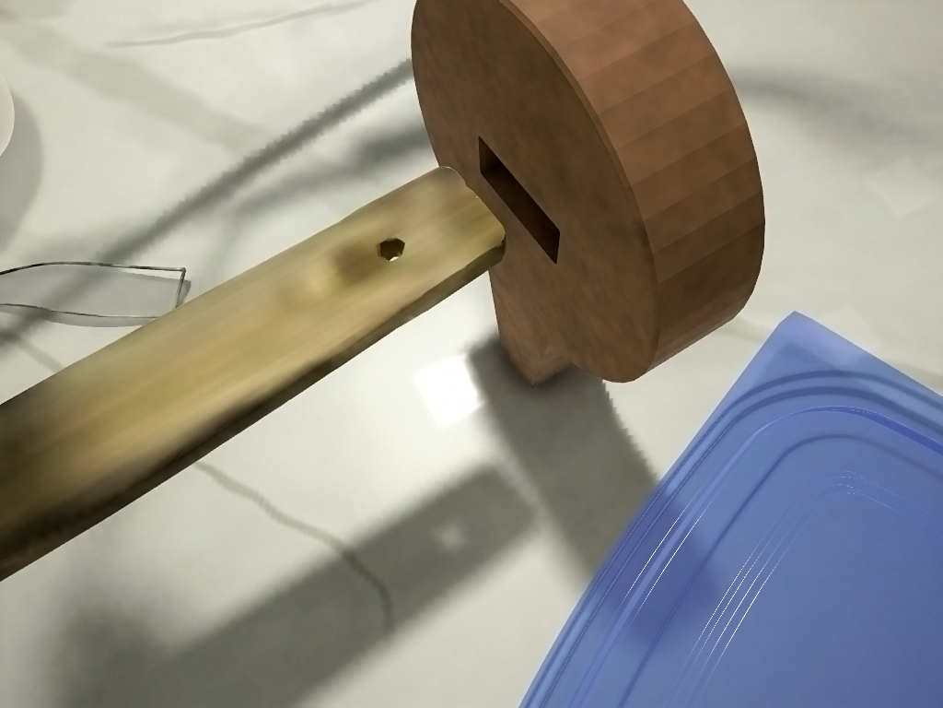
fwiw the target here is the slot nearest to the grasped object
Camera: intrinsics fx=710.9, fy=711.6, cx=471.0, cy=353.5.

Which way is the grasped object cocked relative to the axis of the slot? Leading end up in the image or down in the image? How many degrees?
0.6° up

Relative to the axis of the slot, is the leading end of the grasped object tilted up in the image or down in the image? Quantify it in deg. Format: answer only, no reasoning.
0.6° up

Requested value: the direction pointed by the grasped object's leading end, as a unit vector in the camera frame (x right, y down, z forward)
[0.85, -0.50, 0.17]

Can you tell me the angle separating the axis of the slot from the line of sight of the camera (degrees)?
69.6

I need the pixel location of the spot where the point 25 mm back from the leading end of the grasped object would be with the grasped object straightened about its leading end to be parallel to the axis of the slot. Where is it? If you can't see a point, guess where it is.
(365, 269)

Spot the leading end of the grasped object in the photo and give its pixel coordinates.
(482, 207)

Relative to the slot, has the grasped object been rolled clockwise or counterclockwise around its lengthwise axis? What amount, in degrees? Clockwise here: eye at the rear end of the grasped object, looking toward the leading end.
0.0°

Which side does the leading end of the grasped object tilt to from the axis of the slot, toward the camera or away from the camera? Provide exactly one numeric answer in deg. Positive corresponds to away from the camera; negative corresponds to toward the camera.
-1.5

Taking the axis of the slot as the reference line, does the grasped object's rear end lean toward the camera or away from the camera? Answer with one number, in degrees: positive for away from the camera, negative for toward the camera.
1.5

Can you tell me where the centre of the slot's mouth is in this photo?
(517, 199)

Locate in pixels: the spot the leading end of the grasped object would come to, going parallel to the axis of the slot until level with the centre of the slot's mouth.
(511, 191)

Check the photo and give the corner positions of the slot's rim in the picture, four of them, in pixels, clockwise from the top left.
(478, 134), (560, 231), (556, 265), (480, 172)

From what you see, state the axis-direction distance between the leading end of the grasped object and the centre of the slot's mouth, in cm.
0.65
